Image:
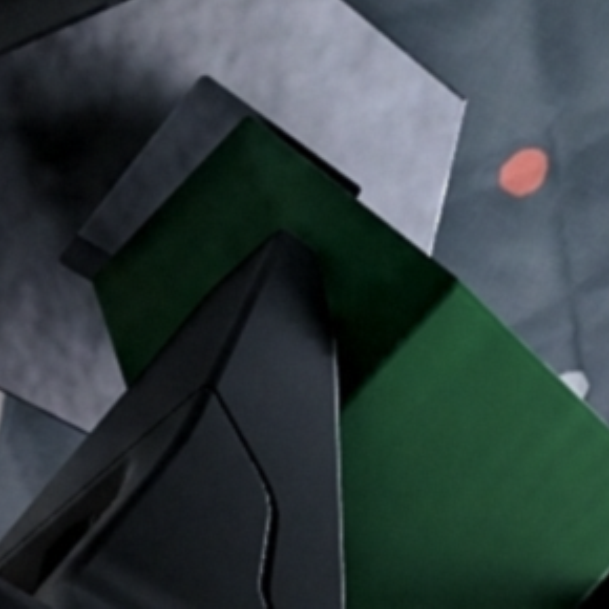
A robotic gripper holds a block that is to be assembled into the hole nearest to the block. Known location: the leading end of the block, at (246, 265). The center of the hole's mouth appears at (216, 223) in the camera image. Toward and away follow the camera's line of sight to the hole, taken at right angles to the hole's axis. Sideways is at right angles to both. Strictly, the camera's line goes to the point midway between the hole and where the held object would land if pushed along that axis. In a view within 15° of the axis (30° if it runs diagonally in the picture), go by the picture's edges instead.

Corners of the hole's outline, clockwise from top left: (203, 71), (364, 189), (228, 361), (55, 261)
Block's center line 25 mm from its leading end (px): (297, 333)
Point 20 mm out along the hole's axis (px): (269, 294)
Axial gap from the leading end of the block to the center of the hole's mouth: 6.3 mm
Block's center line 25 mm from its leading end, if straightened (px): (321, 366)
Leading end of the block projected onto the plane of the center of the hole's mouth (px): (230, 244)
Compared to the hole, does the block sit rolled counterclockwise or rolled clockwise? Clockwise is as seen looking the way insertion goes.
Clockwise
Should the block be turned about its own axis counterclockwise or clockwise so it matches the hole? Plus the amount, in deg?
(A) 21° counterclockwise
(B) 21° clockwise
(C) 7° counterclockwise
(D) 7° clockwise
C
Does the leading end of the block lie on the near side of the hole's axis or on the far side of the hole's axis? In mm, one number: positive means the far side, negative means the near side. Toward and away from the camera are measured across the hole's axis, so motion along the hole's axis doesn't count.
+3.8
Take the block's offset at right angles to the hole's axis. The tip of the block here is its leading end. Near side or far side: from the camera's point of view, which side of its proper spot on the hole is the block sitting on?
Far side
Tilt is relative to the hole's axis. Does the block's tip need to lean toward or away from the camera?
It needs to lean toward the camera.
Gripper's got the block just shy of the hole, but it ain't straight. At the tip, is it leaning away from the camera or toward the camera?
Away
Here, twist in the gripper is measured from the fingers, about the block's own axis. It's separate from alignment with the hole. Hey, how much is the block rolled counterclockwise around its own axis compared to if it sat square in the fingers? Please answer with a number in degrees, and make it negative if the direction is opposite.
-6
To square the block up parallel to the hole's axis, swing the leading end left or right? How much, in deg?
0°
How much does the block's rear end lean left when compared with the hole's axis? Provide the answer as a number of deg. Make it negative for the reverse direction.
0
